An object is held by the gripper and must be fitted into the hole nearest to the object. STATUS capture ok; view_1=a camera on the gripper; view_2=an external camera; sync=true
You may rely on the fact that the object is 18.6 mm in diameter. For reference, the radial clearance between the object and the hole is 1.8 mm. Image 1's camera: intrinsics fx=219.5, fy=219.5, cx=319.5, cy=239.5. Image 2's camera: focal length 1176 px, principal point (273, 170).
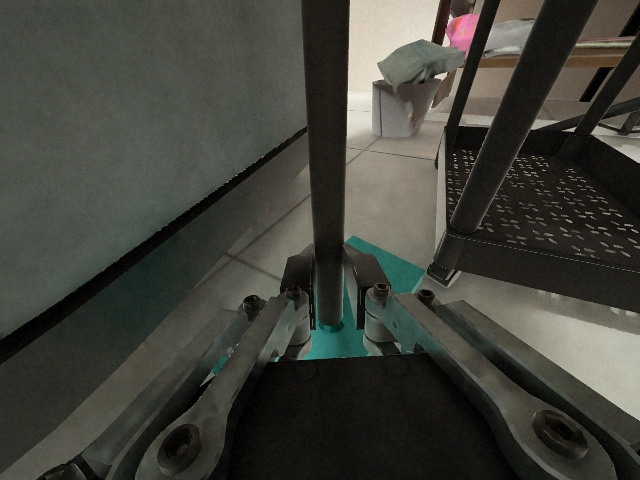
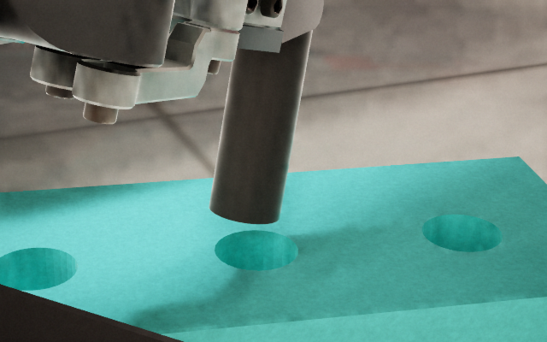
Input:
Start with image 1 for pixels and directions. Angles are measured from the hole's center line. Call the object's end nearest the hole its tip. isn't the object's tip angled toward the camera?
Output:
yes
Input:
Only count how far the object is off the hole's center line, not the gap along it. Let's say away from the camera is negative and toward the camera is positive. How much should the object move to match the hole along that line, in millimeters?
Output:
-4.4 mm
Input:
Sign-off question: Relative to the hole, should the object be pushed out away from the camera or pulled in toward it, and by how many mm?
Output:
Out away from the camera, 4.4 mm
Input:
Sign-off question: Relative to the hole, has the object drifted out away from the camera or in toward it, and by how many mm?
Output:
In toward the camera, 4.4 mm
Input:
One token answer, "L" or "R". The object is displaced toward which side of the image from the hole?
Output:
L
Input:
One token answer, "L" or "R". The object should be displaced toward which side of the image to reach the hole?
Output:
R
